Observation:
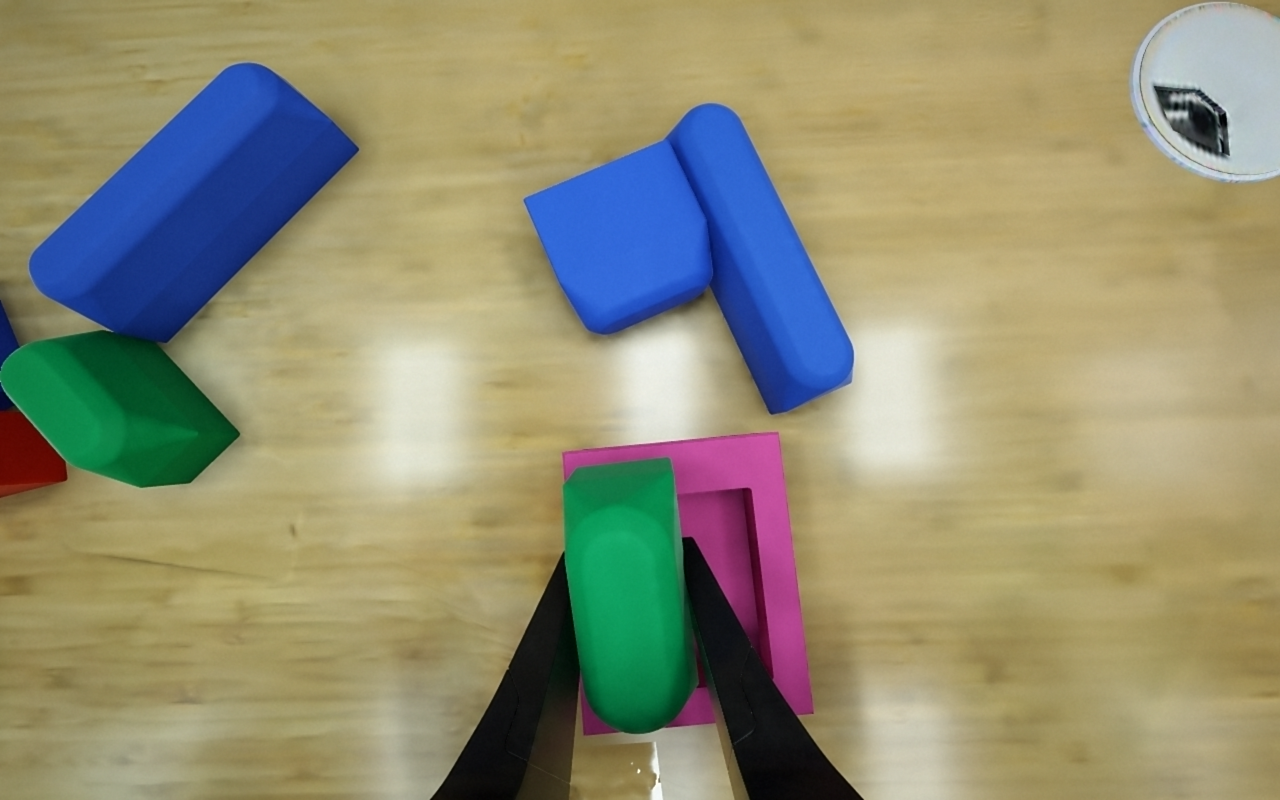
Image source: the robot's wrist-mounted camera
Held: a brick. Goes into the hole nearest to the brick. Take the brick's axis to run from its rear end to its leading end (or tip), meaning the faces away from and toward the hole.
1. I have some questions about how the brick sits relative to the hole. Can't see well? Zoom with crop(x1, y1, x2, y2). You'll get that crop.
crop(460, 320, 940, 800)
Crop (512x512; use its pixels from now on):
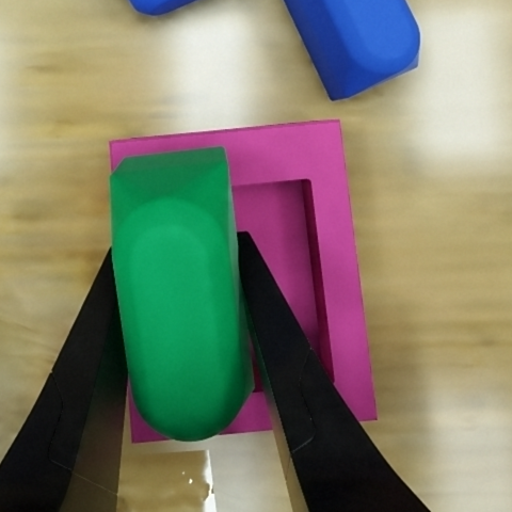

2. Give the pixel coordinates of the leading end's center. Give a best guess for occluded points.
[186, 252]

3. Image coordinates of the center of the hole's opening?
[271, 284]

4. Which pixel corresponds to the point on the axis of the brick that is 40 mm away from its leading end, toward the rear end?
[177, 334]

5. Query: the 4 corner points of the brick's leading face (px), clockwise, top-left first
[121, 157], [225, 145], [249, 345], [148, 355]

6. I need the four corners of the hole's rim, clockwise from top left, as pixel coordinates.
[210, 187], [310, 178], [335, 384], [231, 394]

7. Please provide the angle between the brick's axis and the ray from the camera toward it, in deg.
25.1°

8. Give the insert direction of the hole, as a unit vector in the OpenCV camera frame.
[0.01, 0.10, 1.00]

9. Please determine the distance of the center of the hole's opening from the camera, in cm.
16.6 cm

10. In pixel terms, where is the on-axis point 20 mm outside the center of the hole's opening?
[283, 307]

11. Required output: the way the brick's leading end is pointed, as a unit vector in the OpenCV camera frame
[0.03, -0.08, 1.00]

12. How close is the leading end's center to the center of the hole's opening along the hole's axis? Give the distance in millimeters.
12 mm

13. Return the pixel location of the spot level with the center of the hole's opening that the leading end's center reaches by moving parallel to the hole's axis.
[186, 243]

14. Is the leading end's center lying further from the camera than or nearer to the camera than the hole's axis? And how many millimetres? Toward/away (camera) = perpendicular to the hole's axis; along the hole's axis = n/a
nearer, 20 mm

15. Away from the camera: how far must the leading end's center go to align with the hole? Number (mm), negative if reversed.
20

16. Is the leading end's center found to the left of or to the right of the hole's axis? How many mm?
left, 24 mm

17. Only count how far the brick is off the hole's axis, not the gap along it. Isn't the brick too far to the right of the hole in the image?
No

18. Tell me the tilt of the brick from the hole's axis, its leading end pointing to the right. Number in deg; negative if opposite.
3.9

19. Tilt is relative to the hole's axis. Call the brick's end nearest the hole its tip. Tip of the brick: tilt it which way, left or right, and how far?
3.9° to the left

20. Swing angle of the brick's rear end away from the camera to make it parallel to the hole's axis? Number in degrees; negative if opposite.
-9.5

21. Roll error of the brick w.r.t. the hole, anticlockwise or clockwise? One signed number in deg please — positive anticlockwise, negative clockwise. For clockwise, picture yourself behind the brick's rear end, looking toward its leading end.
1.5
